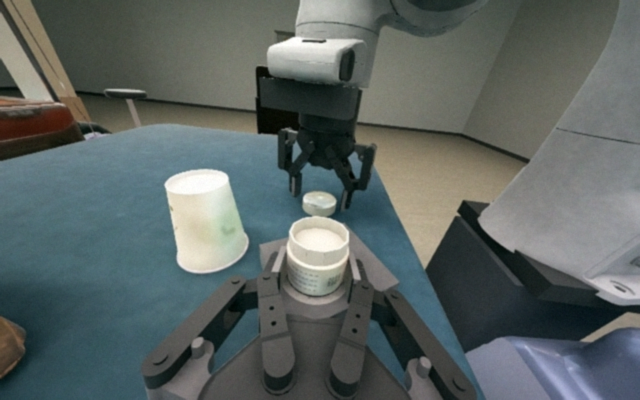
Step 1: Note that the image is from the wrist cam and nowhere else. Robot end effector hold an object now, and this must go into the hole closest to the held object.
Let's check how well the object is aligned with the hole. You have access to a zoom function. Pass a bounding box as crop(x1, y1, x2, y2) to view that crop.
crop(250, 210, 400, 360)
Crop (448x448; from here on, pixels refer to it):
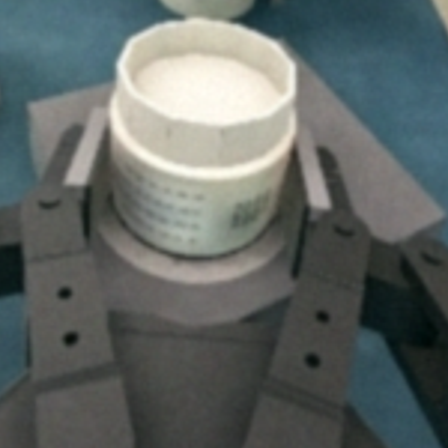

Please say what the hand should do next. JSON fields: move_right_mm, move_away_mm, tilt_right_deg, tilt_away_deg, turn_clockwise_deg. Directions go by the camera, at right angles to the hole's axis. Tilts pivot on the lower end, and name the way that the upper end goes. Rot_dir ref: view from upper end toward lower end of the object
{"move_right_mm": -0.3, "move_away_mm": 5.6, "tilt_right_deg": 1, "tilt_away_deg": -6, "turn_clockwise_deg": 0}

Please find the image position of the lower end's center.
(194, 187)

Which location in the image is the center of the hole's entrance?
(194, 178)

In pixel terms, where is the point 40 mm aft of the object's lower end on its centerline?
(207, 77)

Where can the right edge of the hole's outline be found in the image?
(281, 190)

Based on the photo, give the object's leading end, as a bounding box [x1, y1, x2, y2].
[112, 131, 275, 258]

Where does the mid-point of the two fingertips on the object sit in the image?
(198, 151)

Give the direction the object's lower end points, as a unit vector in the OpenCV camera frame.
[-0.09, 0.90, 0.43]

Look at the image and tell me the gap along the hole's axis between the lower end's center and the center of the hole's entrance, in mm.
3 mm

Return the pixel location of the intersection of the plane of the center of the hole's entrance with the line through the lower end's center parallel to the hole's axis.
(194, 193)

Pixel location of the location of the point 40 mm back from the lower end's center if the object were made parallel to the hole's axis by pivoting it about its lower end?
(207, 87)
